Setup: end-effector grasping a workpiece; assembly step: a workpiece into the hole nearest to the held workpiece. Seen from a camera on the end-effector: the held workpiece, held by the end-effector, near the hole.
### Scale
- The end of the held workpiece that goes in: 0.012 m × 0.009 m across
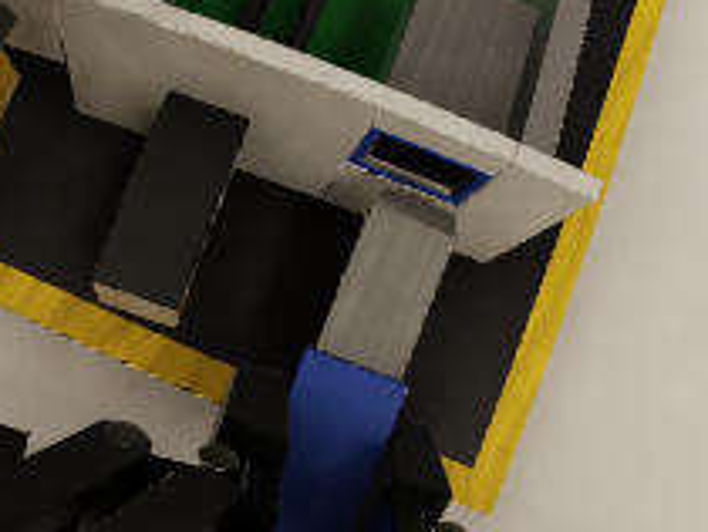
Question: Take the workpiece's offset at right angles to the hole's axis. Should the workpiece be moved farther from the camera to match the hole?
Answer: No
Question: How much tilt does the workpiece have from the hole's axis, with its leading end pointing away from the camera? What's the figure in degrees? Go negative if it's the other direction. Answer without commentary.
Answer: -12.3
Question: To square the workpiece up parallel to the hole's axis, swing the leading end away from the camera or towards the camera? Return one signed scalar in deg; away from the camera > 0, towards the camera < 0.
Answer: +12.3
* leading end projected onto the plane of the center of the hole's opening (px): (426, 181)
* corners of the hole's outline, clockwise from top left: (380, 136), (477, 175), (449, 198), (360, 163)
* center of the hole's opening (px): (417, 169)
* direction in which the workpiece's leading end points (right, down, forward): [0.36, -0.93, -0.01]
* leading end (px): (418, 204)
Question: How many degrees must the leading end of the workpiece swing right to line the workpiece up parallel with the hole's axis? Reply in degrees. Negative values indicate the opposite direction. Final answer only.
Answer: -3.8
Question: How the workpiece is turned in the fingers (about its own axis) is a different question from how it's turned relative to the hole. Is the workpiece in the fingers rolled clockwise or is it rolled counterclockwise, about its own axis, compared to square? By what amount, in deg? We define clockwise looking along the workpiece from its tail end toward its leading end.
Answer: 8.0° counterclockwise
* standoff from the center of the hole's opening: 3.7 mm
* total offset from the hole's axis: 3.4 mm
